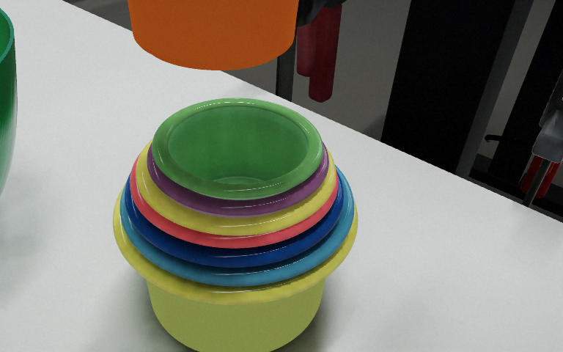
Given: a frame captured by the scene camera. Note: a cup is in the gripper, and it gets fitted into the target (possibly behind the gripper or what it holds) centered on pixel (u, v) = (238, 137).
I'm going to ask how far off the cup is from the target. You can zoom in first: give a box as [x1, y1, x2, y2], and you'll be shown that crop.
[60, 0, 380, 320]
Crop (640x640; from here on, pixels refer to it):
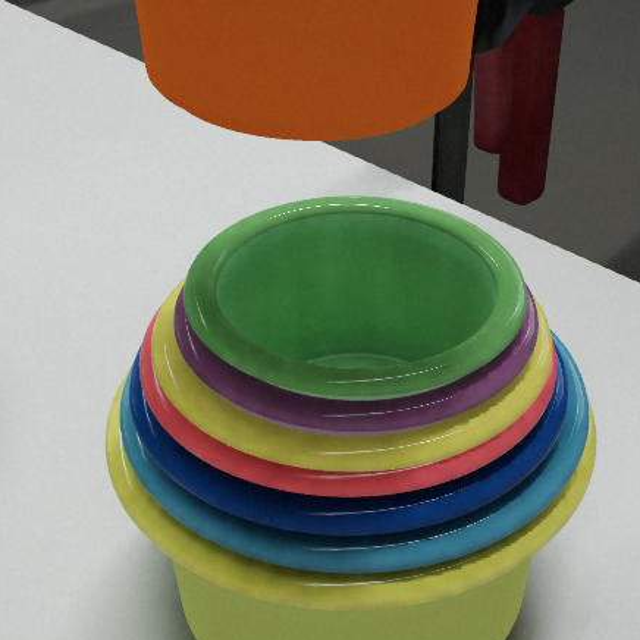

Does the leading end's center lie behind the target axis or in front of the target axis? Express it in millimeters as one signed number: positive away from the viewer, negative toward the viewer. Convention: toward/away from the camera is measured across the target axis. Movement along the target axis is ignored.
-6

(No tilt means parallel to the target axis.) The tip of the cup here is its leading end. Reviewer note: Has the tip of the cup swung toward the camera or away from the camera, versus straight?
The tip has swung 1.9° toward the camera.
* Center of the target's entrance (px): (357, 275)
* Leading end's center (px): (310, 83)
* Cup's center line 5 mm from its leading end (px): (310, 46)
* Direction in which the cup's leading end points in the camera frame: [-0.07, 0.81, 0.59]
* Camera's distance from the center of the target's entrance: 16.0 cm
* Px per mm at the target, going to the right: 6.2
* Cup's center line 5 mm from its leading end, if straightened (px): (309, 47)
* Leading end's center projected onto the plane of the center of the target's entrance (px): (315, 298)
